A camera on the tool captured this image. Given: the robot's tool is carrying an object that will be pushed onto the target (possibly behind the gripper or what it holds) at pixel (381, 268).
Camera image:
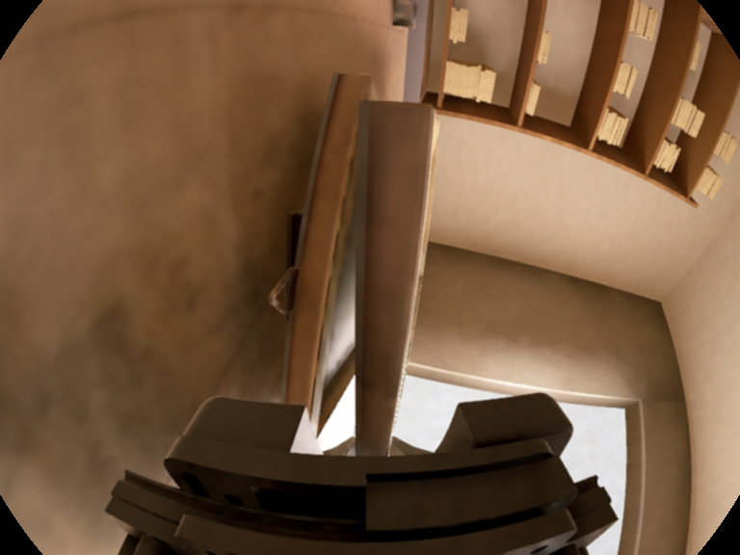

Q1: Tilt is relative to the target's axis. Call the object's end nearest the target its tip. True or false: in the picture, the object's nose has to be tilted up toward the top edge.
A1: True
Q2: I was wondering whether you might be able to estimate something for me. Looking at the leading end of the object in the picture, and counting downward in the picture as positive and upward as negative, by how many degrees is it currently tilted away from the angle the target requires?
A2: +4.1°
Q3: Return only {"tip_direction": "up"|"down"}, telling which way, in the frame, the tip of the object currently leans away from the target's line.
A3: {"tip_direction": "down"}
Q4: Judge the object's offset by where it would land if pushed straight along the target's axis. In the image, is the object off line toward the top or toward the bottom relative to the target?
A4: Toward the top
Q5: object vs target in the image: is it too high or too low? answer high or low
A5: high
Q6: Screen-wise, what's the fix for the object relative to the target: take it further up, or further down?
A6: Take it further down on the screen.
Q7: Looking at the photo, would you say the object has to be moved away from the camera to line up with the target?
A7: Yes
